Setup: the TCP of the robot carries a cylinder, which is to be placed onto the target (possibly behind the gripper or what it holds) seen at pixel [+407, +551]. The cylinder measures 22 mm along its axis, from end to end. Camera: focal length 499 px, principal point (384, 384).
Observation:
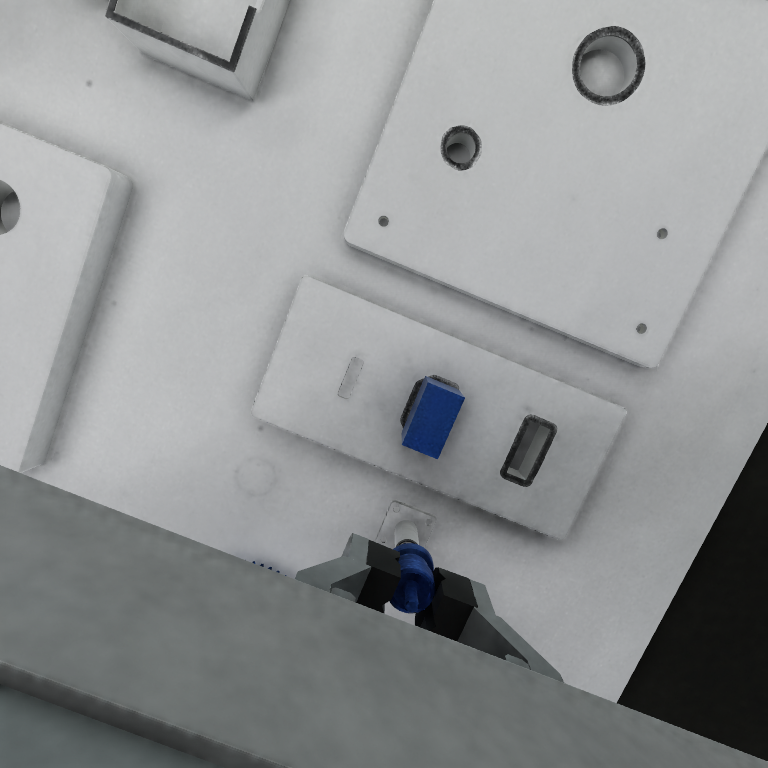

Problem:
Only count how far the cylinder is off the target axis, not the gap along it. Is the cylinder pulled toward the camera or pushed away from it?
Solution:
pulled
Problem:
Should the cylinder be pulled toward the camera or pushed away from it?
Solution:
pushed
